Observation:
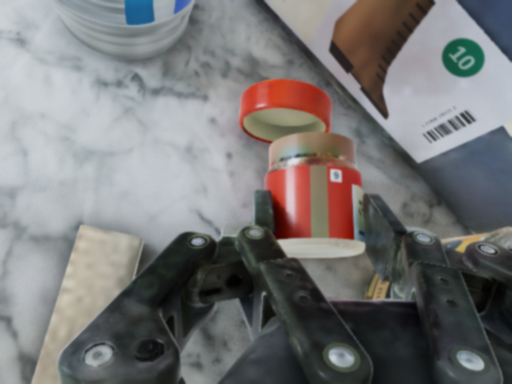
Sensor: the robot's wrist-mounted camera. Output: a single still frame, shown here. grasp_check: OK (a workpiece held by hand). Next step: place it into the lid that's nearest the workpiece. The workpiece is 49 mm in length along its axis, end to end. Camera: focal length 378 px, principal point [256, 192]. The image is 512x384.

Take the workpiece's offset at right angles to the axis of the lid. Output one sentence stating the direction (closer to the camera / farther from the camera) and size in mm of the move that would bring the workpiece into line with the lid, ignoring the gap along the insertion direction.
Move it 3 mm closer to the camera.

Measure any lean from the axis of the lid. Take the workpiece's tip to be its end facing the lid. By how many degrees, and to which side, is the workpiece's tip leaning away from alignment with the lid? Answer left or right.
4.3 degrees, left

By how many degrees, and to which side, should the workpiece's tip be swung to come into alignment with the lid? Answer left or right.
4.3 degrees, right

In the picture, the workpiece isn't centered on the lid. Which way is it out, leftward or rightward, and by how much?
Rightward, 14 mm

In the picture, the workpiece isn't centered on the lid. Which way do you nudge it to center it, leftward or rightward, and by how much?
Leftward, 14 mm

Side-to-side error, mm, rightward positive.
14 mm
